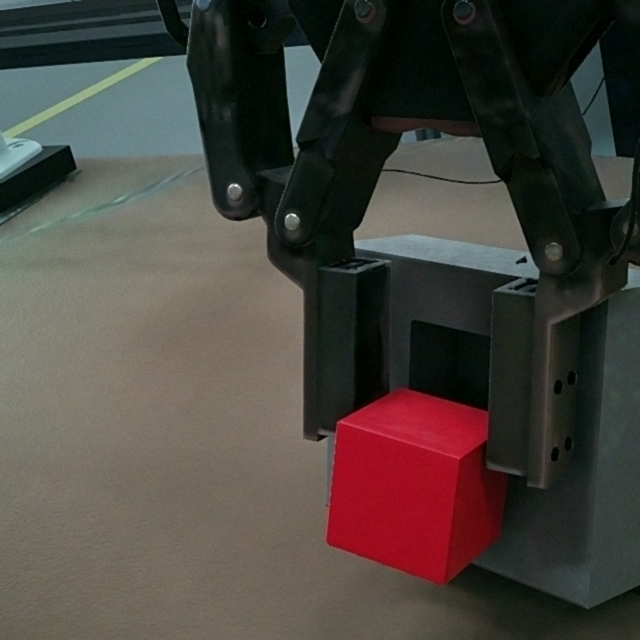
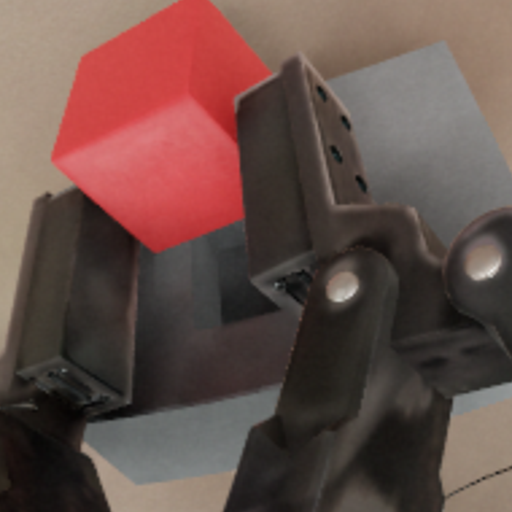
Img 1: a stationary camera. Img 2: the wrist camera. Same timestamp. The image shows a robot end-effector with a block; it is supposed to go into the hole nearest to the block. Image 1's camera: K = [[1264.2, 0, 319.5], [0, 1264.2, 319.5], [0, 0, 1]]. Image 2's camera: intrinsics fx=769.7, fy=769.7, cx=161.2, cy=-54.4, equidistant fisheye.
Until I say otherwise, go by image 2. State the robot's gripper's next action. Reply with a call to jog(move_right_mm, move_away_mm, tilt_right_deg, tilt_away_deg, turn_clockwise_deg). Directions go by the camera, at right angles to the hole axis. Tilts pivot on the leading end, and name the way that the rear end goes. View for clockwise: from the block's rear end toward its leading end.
jog(3.0, -16.4, 15, -6, -6)

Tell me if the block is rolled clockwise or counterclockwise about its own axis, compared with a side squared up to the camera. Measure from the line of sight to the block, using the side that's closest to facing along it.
Clockwise

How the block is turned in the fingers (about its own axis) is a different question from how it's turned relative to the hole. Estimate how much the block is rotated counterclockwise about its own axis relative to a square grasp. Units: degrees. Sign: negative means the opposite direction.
-6
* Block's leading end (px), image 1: (450, 461)
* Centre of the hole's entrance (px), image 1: (457, 395)
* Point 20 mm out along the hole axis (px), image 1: (408, 408)
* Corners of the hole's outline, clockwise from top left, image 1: (410, 318), (514, 341), (507, 477), (406, 444)
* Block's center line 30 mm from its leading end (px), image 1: (398, 497)
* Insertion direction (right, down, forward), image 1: [0.74, -0.12, 0.67]
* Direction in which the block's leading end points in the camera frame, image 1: [0.52, -0.21, 0.83]
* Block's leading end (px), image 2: (223, 171)
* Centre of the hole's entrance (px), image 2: (272, 240)
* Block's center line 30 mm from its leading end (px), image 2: (140, 86)
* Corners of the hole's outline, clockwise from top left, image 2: (188, 201), (340, 156), (373, 284), (194, 331)
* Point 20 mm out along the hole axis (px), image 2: (245, 182)
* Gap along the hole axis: 9.9 mm
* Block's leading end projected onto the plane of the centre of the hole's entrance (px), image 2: (237, 198)
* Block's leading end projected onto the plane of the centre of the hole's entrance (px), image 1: (474, 454)

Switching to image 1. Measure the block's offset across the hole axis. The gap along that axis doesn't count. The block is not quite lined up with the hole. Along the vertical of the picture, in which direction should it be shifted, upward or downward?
Upward
